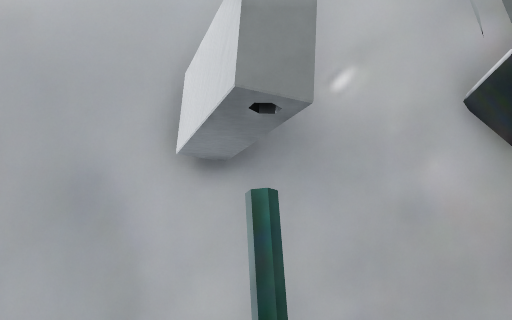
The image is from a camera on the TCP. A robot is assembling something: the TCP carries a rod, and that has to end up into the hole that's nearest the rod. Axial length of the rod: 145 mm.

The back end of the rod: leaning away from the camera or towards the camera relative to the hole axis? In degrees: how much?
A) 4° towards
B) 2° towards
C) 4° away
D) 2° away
A

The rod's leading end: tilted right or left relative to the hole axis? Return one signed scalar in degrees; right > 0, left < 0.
-7
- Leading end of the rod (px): x=261, y=191
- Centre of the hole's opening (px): x=265, y=108
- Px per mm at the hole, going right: 4.0
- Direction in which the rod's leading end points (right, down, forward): [-0.06, -0.95, 0.31]
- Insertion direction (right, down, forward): [0.07, -0.97, 0.24]
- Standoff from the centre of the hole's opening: 21 mm
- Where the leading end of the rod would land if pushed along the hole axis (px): x=266, y=108
